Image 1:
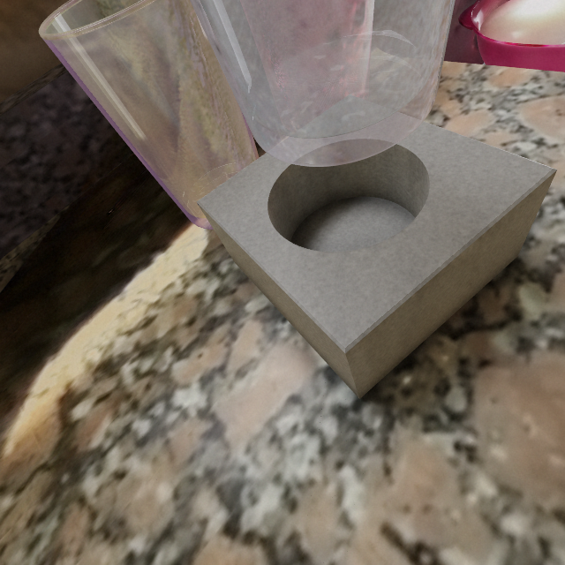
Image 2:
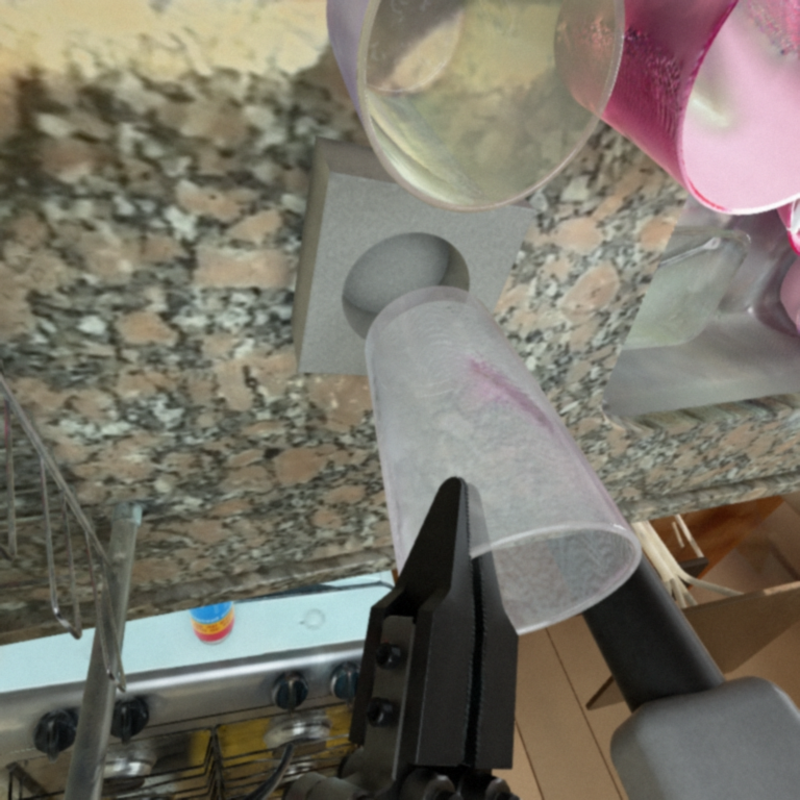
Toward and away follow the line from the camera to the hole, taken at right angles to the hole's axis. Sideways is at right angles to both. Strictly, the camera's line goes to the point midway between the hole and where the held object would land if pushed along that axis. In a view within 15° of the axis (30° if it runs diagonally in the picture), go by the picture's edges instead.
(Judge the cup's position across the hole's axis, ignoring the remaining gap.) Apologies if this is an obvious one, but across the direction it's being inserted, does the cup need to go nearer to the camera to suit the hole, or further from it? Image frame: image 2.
nearer
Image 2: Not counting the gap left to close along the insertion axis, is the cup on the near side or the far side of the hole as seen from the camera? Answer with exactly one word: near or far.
far
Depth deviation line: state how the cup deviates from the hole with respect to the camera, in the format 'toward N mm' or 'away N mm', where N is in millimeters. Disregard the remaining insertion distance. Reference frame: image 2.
away 2.6 mm
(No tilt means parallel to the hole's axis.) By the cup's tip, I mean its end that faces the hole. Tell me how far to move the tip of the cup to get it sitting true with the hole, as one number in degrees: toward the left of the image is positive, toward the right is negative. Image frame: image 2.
3°
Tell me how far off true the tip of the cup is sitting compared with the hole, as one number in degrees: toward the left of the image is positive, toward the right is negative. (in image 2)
-3°
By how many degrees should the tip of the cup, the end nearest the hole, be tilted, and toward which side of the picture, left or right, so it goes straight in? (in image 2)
3° to the left
